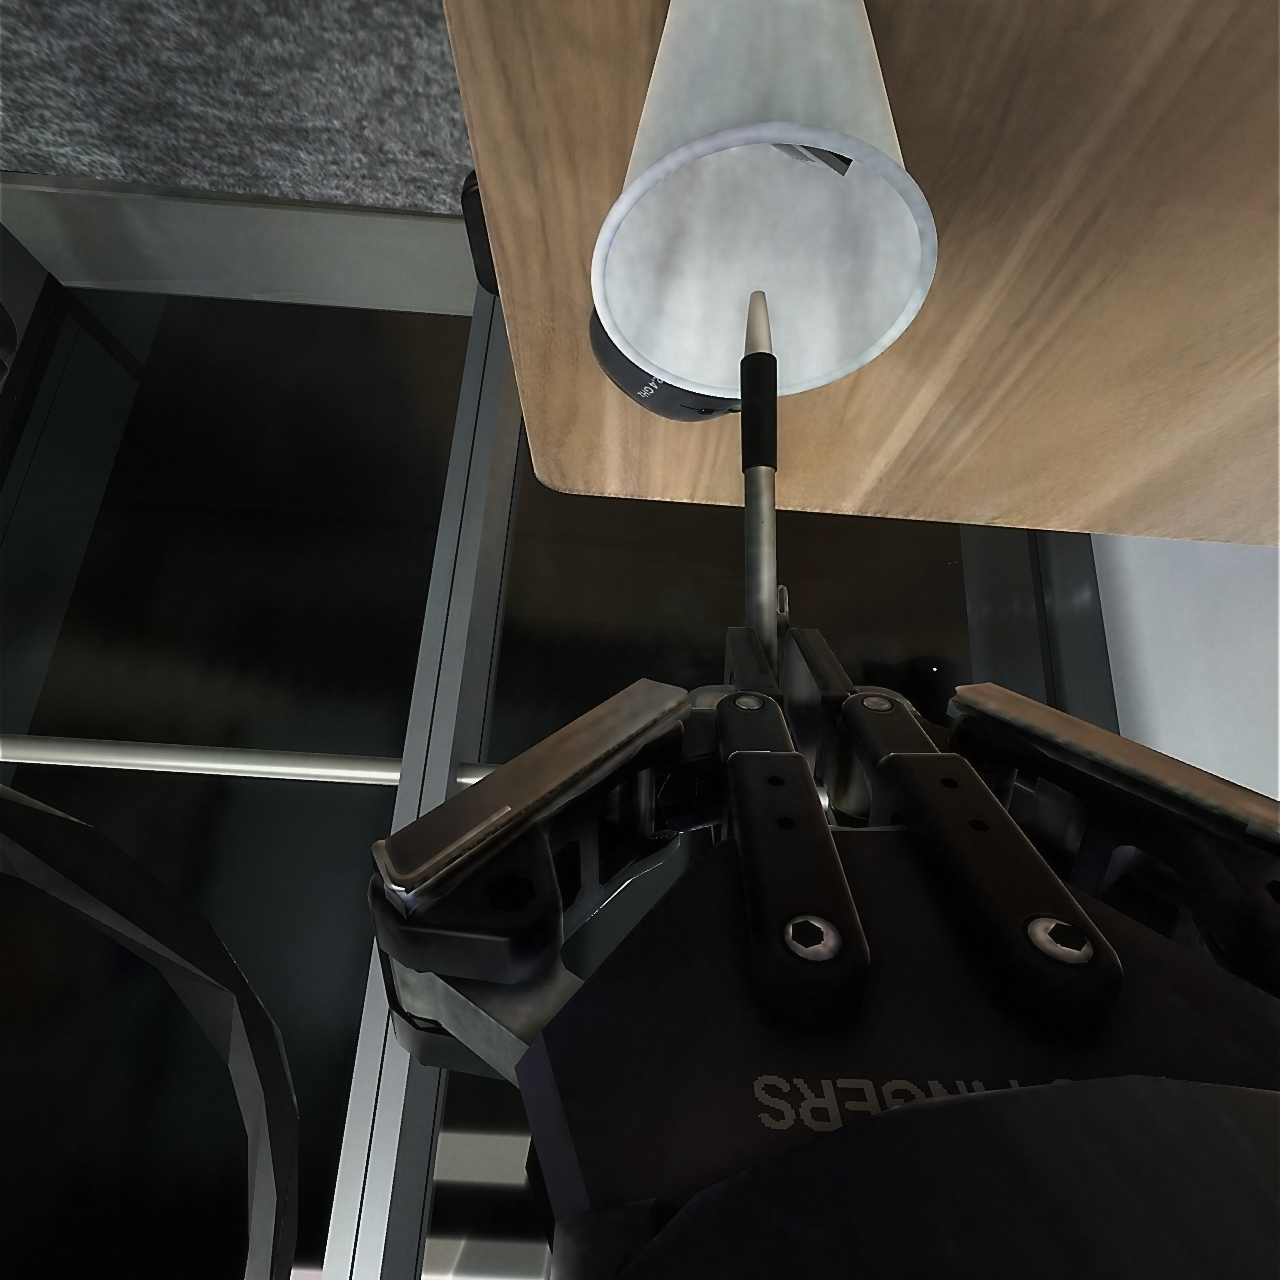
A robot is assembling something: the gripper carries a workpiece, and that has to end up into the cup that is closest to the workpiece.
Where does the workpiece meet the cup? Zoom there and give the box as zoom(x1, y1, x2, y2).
zoom(500, 0, 1080, 580)
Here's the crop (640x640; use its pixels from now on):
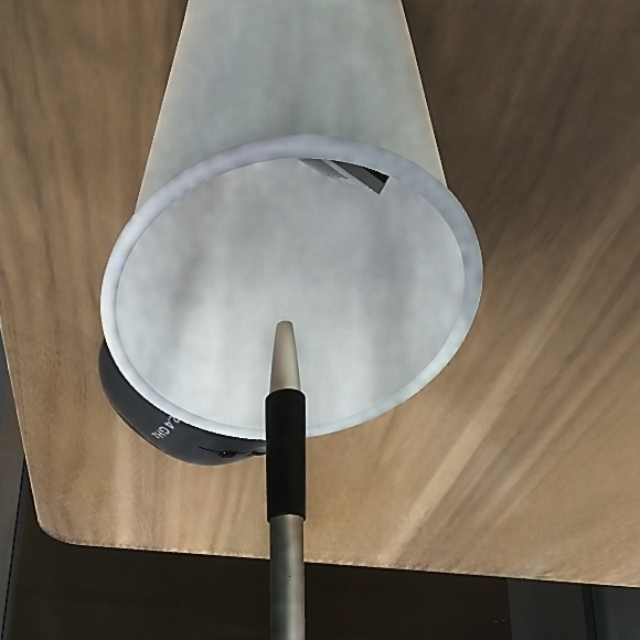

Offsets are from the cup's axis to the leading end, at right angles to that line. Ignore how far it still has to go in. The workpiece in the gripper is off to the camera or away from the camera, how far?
To the camera, 1.4 mm.

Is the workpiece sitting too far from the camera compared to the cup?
No

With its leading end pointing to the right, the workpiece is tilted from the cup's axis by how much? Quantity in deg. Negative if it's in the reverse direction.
-1

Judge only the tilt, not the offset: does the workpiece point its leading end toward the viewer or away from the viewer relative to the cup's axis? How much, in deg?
11° toward

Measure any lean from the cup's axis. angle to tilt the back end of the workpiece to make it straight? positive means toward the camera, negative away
+11°

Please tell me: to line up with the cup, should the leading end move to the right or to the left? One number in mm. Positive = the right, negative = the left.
-0.2
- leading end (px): (284, 325)
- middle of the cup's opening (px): (283, 326)
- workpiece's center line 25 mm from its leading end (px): (285, 424)
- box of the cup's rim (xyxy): [116, 160, 466, 434]
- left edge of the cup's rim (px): (116, 338)
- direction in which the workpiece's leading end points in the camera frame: [0.01, -0.99, 0.12]
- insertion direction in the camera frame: [0.06, -0.95, 0.30]
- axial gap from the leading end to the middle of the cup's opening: 1.1 mm
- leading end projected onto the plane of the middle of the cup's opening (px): (284, 322)
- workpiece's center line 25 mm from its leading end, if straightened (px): (283, 412)
